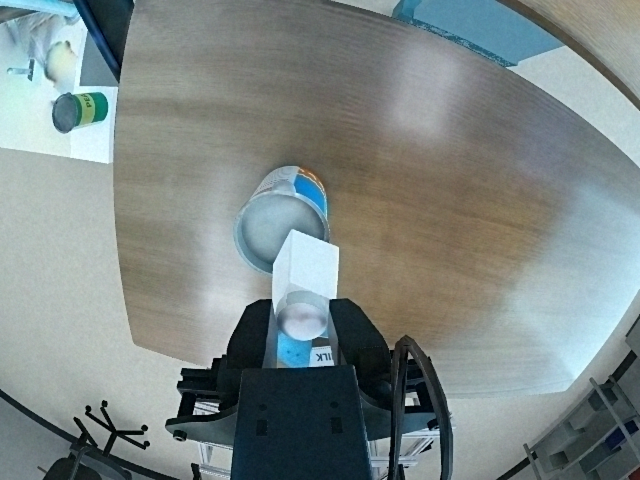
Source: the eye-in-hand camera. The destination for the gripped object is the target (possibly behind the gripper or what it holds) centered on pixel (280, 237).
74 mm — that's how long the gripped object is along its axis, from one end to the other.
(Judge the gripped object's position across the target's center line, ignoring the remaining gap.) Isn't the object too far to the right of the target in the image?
Yes

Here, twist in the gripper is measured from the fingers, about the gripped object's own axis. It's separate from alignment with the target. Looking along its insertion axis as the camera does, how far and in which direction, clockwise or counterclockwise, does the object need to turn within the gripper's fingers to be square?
It needs to turn 27° counterclockwise in the fingers.

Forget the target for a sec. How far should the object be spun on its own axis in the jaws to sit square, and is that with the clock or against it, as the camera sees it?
27 degrees against the clock

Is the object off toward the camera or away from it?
away

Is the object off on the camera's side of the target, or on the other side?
the other side
